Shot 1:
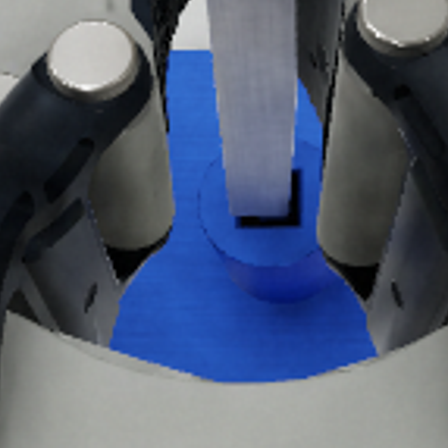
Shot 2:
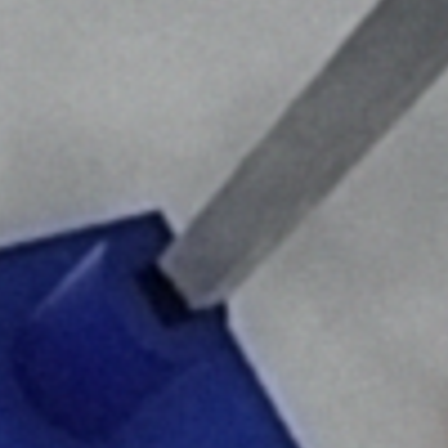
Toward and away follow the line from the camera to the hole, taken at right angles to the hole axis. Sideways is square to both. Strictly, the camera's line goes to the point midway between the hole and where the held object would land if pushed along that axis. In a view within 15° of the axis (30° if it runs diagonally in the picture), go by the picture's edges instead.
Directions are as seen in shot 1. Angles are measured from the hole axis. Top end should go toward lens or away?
away

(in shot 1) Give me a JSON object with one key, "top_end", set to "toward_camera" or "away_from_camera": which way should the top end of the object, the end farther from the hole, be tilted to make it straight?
{"top_end": "away_from_camera"}

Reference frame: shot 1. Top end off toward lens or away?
toward

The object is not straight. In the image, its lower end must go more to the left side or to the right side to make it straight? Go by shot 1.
right

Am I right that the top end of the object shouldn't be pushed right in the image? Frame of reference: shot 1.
Yes

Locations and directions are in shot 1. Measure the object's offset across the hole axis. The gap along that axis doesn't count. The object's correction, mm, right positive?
1.7 mm
